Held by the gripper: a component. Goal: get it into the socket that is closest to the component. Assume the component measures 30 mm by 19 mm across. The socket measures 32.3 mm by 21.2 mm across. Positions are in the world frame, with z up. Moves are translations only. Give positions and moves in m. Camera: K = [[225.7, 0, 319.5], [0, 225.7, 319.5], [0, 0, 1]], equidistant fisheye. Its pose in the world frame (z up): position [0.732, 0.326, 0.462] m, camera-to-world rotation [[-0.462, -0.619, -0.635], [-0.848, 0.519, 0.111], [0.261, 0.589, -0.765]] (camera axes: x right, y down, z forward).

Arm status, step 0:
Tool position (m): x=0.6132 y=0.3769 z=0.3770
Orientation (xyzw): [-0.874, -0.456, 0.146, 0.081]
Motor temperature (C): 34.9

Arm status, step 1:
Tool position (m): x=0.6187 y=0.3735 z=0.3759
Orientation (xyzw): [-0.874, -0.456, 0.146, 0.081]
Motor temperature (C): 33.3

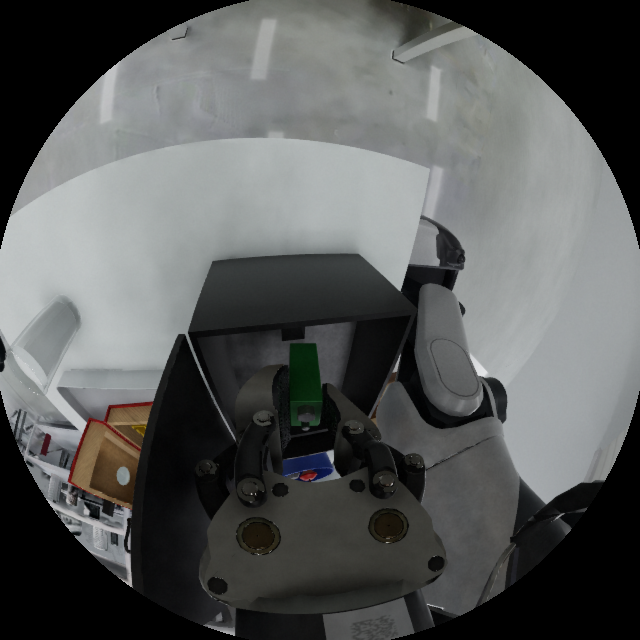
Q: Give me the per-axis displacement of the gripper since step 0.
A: x=0.0055 y=-0.0034 z=-0.0011
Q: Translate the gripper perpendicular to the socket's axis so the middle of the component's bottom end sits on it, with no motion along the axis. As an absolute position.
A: x=0.6205 y=0.3730 z=0.3759
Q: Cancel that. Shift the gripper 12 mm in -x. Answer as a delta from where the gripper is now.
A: x=-0.0120 y=0.0000 z=0.0000
